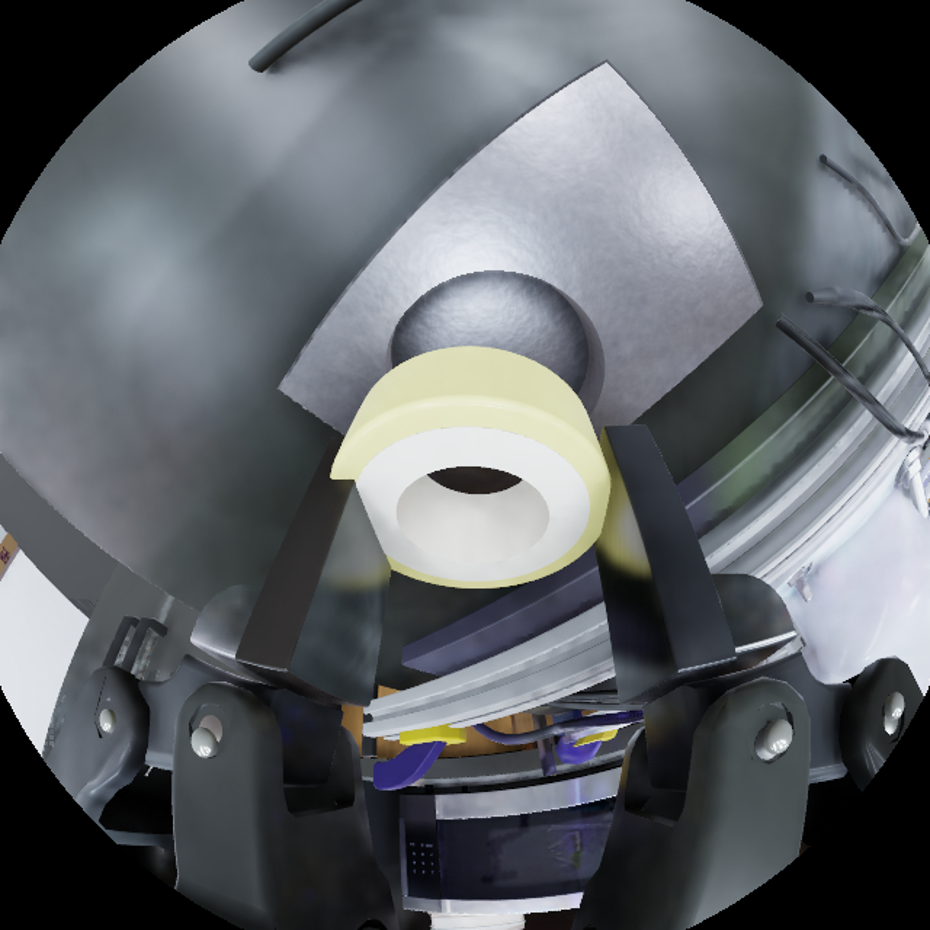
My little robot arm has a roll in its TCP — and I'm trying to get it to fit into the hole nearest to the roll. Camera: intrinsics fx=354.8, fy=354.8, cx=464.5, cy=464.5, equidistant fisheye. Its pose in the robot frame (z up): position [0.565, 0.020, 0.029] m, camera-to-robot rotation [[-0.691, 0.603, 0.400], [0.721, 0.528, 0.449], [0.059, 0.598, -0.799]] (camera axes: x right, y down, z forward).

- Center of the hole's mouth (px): (499, 377)
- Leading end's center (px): (476, 451)
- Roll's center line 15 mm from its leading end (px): (477, 513)
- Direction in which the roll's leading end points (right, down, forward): [0.01, -0.63, 0.77]
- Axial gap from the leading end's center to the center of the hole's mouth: 12.8 mm
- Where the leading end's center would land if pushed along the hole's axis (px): (470, 416)
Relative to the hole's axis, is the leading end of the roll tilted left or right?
Right
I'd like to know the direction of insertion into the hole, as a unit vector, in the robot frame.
[0.00, 0.00, -1.00]
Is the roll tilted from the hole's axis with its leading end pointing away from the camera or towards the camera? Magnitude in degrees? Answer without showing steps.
Towards, 1°
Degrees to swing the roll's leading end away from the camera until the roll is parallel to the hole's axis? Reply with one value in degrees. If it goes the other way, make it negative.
1
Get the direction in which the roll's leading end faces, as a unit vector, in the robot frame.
[-0.08, 0.02, -1.00]
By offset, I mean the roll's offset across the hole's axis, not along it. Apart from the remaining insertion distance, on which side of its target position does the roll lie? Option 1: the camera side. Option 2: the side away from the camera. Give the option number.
2
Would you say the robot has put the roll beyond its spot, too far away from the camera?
Yes
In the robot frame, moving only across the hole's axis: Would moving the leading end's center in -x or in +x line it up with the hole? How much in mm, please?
-x, 10.3 mm
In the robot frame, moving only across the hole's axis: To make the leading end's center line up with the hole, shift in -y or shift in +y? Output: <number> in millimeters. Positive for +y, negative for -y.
-2.0
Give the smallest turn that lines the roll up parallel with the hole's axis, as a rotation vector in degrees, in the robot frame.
[-1, -4, 0]
